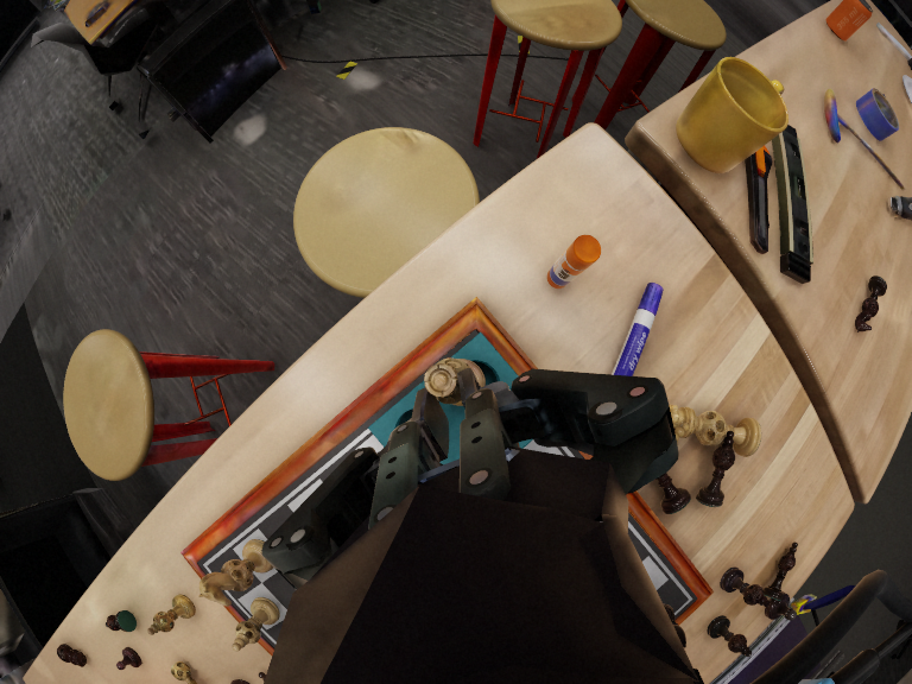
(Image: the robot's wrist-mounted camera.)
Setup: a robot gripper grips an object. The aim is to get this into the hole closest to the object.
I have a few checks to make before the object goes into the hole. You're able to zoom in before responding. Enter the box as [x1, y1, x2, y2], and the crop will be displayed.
[380, 320, 520, 460]
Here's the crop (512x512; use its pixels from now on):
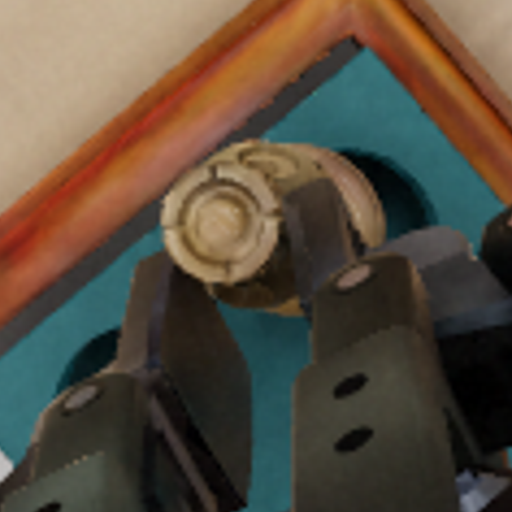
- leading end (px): (299, 229)
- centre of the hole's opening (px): (350, 238)
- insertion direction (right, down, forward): [0.00, 0.09, 1.00]
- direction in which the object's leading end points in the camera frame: [0.15, 0.12, 0.98]
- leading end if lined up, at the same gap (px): (352, 239)
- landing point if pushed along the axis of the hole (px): (298, 229)

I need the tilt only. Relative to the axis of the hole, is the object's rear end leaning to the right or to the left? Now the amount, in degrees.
9.0° left

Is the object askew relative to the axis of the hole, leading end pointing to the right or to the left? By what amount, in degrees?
9.0° right

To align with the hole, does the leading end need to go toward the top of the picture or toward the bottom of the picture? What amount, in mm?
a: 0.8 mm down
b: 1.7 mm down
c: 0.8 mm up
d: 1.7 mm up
b

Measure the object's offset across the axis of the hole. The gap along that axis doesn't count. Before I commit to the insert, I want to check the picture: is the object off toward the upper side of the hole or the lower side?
It's off toward the upper side in the picture.

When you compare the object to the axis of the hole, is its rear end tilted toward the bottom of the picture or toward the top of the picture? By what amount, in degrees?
2.0° up

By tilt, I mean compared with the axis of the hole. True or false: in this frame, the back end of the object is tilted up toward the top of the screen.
True
